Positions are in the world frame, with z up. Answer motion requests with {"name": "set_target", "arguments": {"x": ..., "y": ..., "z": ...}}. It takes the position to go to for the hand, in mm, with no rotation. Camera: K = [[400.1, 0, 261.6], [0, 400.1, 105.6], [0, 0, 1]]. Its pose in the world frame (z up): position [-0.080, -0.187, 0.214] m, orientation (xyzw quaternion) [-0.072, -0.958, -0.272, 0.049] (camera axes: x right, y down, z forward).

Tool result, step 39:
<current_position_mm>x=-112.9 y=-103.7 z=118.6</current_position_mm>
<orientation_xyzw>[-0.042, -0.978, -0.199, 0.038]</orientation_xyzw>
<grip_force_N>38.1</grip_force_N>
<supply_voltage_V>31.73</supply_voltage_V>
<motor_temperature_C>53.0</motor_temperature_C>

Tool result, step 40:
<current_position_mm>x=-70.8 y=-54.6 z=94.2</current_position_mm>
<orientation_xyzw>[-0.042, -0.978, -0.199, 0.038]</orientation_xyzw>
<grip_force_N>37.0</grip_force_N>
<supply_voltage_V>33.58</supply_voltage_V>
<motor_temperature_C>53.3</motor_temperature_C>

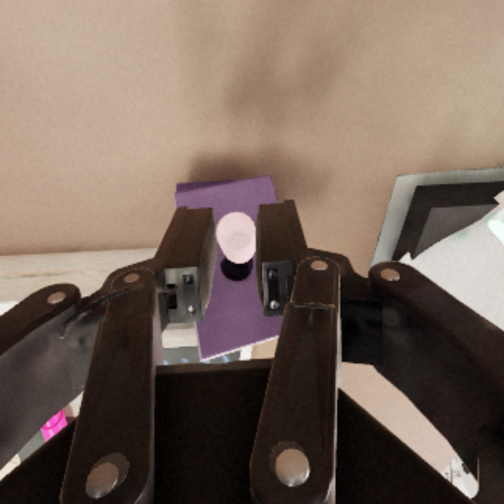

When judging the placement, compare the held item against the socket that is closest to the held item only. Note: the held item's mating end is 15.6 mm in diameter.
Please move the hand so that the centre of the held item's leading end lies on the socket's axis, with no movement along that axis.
{"name": "set_target", "arguments": {"x": -71.3, "y": -53.1, "z": 97.1}}

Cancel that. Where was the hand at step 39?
x=-112.9 y=-103.7 z=118.6

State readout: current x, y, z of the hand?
x=-70.8 y=-54.6 z=94.2
